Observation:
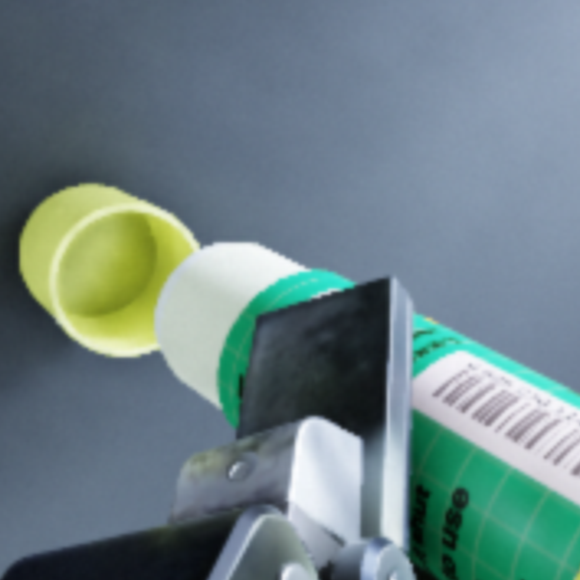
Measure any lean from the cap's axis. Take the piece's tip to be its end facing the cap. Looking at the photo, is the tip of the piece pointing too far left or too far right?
It's pointing too far left.
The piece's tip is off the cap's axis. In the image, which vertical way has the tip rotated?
Up
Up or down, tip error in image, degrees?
Up 7°
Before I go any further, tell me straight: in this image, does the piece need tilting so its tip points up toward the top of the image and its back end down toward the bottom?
No
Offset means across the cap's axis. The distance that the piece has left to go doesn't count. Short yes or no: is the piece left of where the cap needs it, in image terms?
No
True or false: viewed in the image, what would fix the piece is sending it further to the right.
False
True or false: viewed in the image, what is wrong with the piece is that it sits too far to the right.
True
